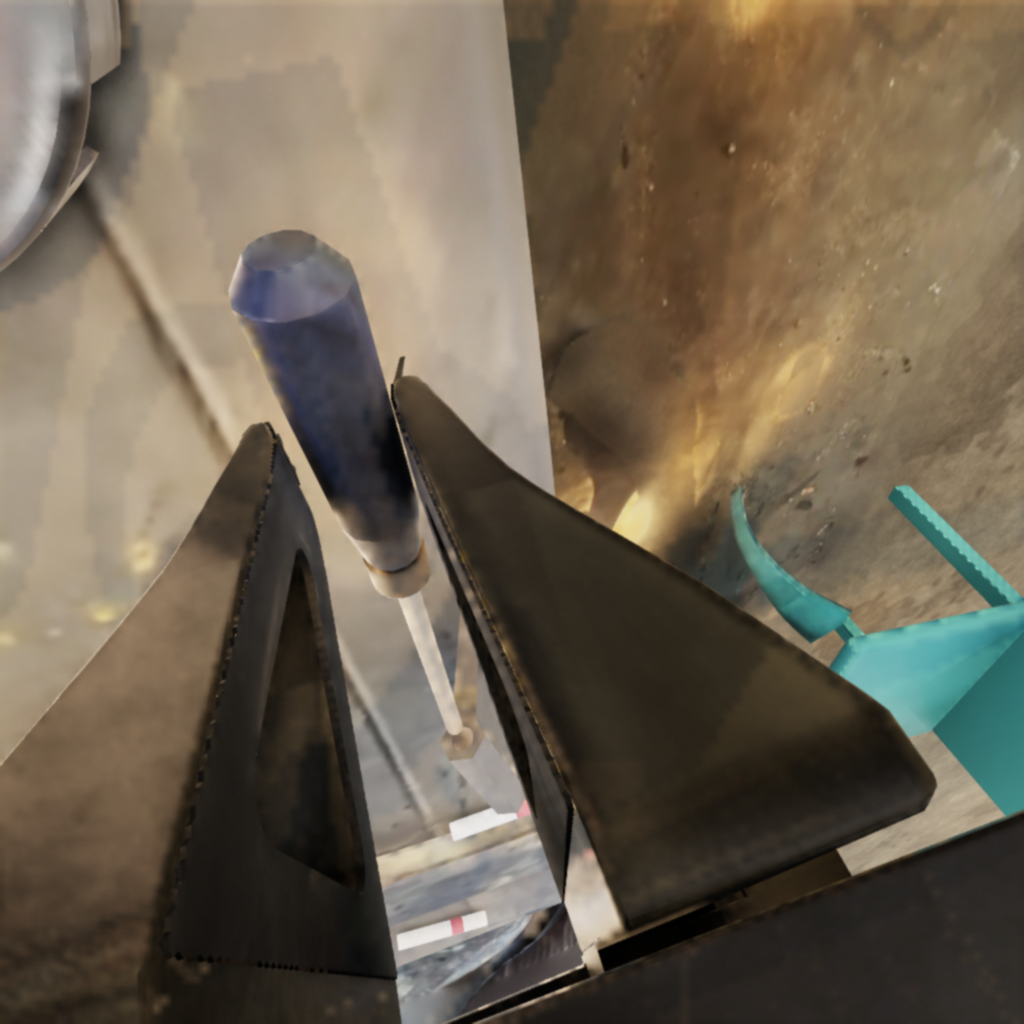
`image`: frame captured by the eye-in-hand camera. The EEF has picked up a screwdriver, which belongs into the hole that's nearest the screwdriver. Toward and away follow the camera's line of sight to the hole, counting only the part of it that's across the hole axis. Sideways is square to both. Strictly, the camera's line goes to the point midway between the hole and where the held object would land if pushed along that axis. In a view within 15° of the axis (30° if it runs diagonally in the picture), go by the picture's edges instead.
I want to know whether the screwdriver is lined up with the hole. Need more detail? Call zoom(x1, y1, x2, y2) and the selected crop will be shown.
zoom(400, 660, 520, 780)
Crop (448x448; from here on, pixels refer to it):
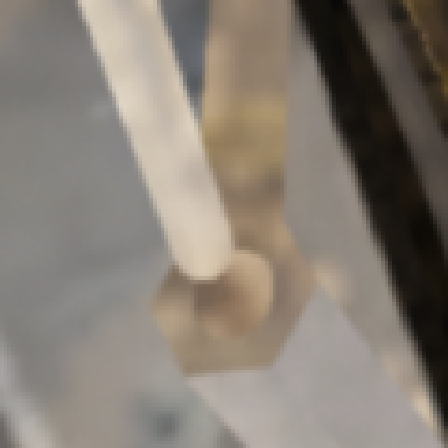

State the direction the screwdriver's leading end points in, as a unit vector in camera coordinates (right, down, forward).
[0.06, 0.62, 0.78]

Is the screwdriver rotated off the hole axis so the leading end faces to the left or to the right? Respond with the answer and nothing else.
left

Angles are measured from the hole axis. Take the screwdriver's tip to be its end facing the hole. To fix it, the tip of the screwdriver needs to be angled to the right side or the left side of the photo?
It needs to be angled to the right side.

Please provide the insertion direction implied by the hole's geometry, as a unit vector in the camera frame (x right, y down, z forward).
[0.29, 0.66, 0.69]

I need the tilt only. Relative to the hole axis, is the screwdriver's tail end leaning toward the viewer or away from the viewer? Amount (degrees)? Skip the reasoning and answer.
toward, 12°

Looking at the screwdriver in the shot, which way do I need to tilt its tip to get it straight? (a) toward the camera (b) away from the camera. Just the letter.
a

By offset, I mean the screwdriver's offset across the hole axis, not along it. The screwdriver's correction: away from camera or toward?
Toward the camera.

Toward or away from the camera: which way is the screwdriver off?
Away from the camera

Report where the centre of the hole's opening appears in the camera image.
[233, 294]

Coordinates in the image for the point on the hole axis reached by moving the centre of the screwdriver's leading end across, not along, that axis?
[220, 277]

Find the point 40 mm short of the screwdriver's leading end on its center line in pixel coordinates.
[118, 15]

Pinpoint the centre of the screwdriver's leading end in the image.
[205, 252]

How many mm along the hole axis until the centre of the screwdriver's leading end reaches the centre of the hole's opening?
2.8 mm

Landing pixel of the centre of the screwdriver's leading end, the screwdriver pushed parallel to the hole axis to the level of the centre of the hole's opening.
[218, 268]
